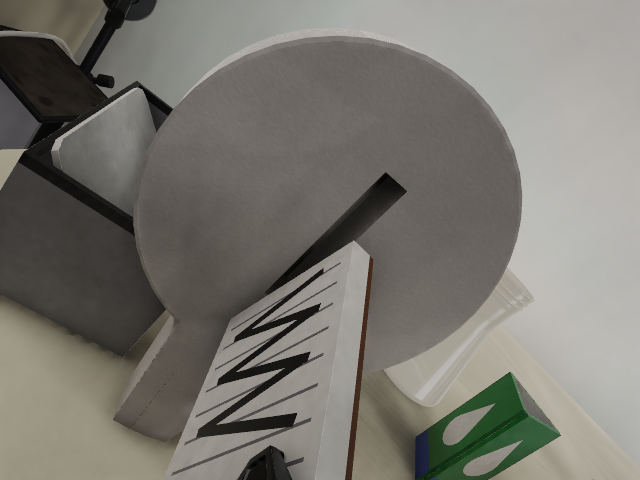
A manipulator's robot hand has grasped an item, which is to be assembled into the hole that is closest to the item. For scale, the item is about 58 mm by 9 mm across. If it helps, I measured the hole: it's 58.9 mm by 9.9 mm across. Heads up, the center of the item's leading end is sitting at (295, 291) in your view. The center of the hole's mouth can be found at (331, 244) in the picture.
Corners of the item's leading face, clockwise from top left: (230, 318), (354, 239), (374, 259), (249, 333)
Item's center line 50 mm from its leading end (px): (254, 437)
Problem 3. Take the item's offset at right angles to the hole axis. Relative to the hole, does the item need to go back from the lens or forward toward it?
Forward toward the lens, 11 mm.
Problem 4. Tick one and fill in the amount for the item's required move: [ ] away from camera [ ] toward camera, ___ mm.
Toward camera, 11 mm
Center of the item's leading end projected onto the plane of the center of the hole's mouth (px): (295, 275)
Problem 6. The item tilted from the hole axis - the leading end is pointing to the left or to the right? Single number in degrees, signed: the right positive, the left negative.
+13
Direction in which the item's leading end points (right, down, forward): [0.16, -0.60, 0.78]
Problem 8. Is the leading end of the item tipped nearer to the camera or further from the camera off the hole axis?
Nearer
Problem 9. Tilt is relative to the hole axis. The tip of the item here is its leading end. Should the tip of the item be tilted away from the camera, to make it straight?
Yes
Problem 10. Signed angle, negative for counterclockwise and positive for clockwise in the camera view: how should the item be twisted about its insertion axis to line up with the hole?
-5°
